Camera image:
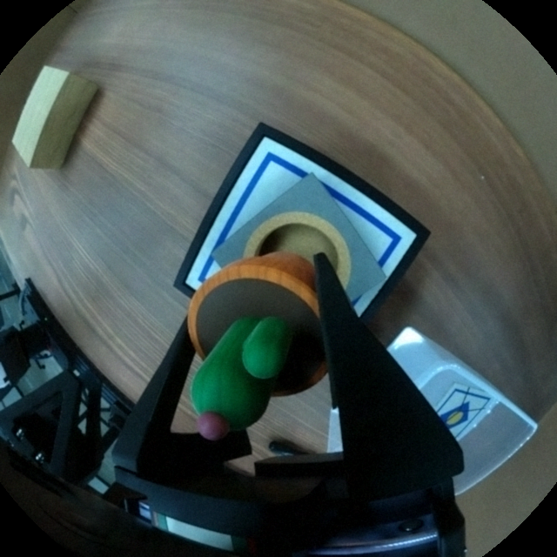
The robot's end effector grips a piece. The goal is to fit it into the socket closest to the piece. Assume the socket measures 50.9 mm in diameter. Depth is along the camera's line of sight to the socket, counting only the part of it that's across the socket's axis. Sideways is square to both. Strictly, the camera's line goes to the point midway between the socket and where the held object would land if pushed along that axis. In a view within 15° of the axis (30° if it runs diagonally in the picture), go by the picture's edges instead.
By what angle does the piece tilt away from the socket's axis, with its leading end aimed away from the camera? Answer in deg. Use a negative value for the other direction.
-4.9
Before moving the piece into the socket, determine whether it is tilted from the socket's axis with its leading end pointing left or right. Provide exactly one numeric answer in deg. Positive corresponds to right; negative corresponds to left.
+1.3
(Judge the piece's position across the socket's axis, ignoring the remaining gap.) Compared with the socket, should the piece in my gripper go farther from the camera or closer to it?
It should go closer to the camera.
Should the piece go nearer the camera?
Yes
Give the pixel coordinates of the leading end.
(284, 289)
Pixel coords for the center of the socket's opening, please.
(295, 267)
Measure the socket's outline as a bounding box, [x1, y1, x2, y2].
[253, 223, 339, 308]
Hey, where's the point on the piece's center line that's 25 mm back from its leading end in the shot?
(274, 307)
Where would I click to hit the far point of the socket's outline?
(279, 305)
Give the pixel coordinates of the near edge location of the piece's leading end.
(298, 254)
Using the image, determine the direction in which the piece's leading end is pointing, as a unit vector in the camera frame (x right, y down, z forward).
[0.20, -0.31, 0.93]
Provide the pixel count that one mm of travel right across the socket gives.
1.7
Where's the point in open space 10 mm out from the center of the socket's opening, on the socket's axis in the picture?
(294, 271)
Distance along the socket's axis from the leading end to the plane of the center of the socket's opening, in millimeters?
Unclear when looking along the axis: probably 1 to 16 mm. A side view would help.
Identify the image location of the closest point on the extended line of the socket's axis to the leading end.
(295, 269)
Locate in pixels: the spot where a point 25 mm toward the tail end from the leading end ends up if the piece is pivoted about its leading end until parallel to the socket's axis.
(277, 304)
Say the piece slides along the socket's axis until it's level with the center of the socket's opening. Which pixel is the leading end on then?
(285, 286)
